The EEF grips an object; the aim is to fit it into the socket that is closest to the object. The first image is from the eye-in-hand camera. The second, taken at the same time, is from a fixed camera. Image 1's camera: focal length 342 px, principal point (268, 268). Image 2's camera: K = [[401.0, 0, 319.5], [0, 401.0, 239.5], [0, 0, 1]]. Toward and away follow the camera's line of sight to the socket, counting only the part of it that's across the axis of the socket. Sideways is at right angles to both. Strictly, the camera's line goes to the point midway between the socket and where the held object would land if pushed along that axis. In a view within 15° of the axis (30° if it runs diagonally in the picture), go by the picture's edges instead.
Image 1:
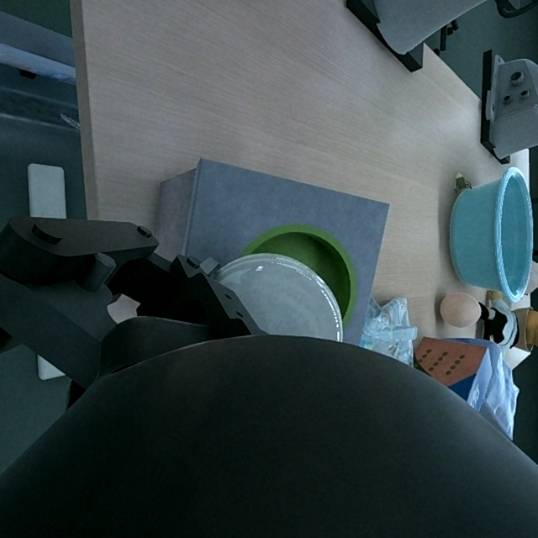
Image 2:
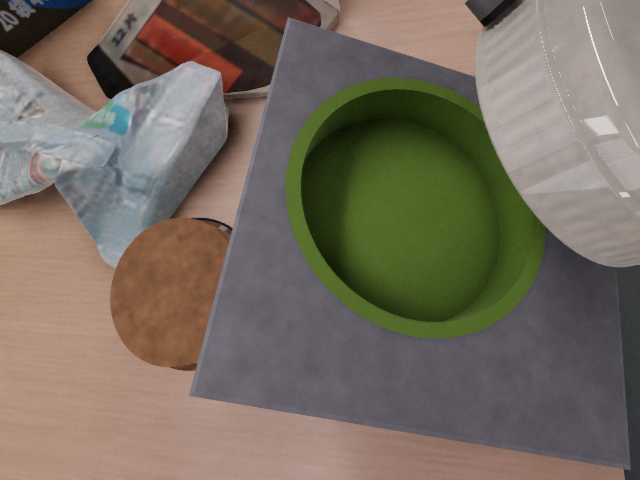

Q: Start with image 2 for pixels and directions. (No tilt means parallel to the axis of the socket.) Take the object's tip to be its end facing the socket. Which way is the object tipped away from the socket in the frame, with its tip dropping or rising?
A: rising
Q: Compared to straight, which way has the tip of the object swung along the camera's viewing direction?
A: Toward the camera
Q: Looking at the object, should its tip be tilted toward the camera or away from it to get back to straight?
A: away
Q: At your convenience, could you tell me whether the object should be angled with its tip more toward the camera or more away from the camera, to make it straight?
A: Away
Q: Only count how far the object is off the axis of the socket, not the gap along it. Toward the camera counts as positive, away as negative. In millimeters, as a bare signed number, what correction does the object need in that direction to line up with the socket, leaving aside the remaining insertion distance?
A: 25.8
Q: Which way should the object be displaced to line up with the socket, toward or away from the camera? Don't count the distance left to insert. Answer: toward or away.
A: toward
